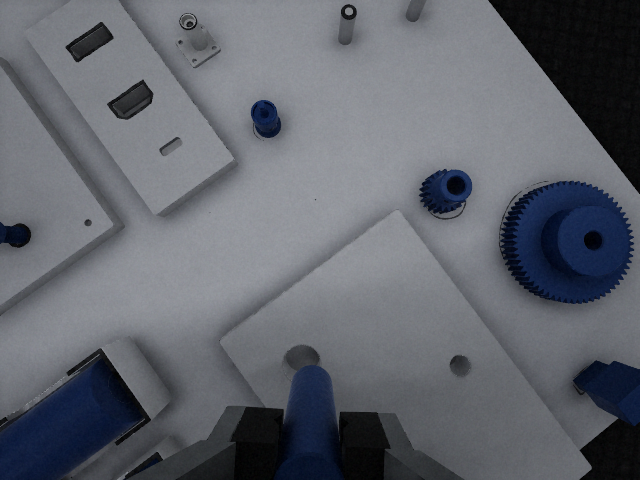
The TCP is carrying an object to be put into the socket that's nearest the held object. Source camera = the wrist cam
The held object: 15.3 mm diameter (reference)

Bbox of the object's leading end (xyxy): [291, 364, 332, 406]
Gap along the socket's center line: 25 mm
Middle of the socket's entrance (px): [301, 364]
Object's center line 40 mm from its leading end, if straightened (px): [310, 460]
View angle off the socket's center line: 20.1°
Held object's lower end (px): [311, 385]
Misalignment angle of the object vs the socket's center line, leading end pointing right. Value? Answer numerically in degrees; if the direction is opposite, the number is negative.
0.3
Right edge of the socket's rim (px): [321, 365]
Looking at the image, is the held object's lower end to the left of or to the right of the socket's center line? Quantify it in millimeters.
Right, 5 mm
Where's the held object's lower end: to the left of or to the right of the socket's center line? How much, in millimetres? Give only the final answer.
Right, 5 mm
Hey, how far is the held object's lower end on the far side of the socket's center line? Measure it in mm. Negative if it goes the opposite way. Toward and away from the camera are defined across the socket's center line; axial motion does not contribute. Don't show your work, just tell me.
-2
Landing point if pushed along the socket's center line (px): [312, 361]
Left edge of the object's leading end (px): [291, 384]
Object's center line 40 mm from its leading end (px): [309, 461]
